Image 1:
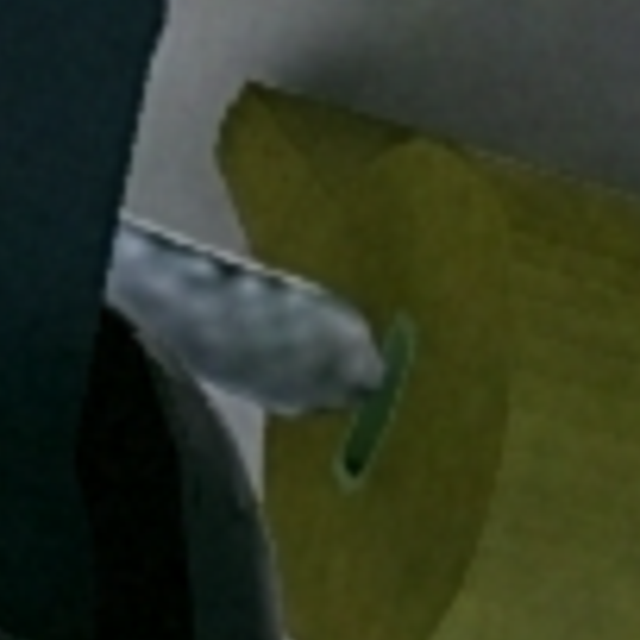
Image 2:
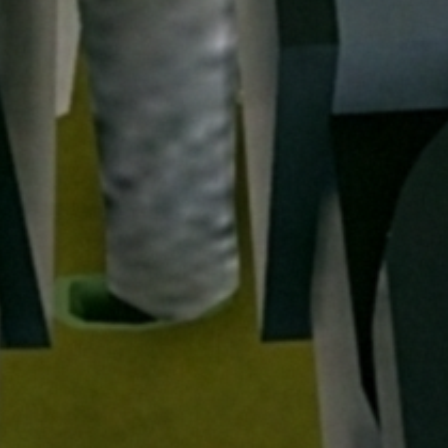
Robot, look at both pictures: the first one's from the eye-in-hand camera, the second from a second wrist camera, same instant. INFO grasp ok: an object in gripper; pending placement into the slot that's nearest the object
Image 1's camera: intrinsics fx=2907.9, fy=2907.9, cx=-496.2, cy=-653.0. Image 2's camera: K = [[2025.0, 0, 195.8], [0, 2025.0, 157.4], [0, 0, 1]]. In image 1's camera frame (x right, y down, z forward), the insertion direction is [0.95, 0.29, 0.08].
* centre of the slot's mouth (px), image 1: [377, 407]
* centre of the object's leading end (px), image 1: [373, 382]
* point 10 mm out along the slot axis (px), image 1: [248, 371]
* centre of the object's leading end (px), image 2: [175, 310]
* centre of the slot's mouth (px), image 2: [141, 299]
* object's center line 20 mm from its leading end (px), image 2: [169, 192]
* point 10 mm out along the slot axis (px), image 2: [117, 237]
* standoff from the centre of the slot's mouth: 2.3 mm
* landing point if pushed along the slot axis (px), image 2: [179, 324]
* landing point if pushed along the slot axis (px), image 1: [403, 390]
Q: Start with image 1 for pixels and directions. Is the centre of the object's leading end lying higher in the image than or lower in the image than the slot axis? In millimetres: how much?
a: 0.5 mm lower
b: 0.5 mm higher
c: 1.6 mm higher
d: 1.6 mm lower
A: c
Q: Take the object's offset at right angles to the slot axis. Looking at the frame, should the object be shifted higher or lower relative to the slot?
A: Lower
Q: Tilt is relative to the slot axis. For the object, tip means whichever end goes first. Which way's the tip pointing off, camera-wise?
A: Away from the camera.
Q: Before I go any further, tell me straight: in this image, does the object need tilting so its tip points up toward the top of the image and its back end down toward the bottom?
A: Yes
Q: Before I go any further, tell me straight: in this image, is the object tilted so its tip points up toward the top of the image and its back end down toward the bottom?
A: No
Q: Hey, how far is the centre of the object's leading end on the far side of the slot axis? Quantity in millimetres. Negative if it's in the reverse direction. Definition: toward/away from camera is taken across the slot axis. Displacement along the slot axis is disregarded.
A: -3.5
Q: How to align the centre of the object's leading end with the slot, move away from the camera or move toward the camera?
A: away
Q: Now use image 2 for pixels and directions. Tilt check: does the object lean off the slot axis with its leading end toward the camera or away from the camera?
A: away
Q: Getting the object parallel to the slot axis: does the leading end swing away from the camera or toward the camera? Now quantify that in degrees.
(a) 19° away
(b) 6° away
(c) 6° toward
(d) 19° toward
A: c
